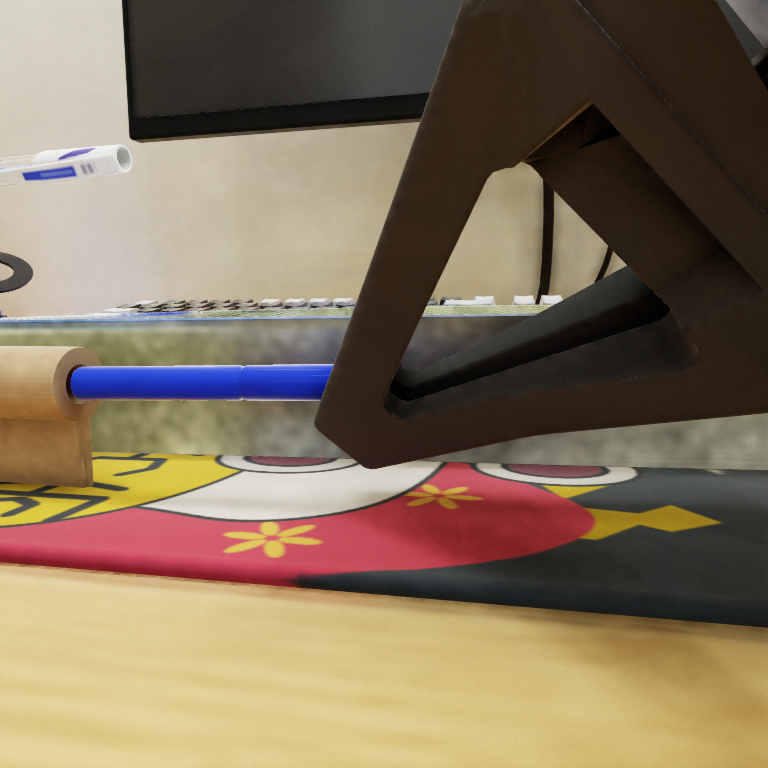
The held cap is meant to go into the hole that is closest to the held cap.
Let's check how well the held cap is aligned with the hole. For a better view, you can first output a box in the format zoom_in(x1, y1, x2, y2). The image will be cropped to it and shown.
zoom_in(0, 280, 260, 540)
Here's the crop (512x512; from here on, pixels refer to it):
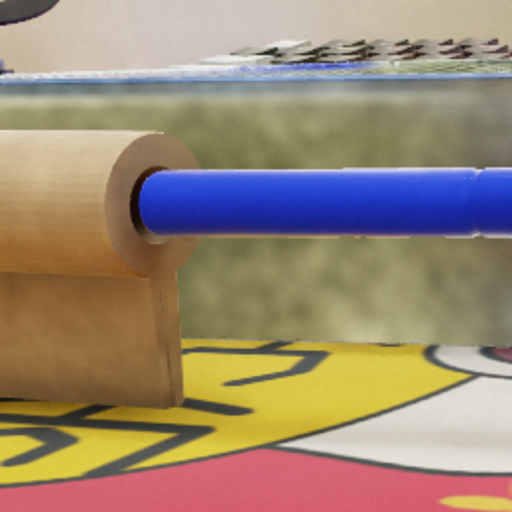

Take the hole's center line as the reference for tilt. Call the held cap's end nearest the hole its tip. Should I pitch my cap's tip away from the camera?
Yes.

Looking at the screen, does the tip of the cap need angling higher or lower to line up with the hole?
Higher

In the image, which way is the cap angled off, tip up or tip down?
Tip down

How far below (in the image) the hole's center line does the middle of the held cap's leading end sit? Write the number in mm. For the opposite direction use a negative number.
-0.1

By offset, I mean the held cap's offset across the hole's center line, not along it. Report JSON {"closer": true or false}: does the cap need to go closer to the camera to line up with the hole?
{"closer": false}

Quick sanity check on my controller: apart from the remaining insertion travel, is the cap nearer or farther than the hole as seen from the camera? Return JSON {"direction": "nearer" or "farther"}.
{"direction": "nearer"}

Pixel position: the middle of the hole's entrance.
[158, 204]

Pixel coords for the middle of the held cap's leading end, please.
[158, 203]

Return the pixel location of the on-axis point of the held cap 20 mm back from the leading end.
[345, 203]

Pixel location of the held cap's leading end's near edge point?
[137, 203]

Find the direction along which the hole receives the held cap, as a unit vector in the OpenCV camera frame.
[-0.96, -0.02, 0.27]

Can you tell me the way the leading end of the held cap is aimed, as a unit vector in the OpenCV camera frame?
[-0.98, 0.00, 0.17]

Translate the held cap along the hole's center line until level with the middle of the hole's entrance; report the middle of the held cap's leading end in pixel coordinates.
[138, 203]

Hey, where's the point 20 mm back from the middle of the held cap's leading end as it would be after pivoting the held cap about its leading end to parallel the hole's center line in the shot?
[334, 208]

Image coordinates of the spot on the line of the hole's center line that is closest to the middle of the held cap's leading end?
[177, 205]
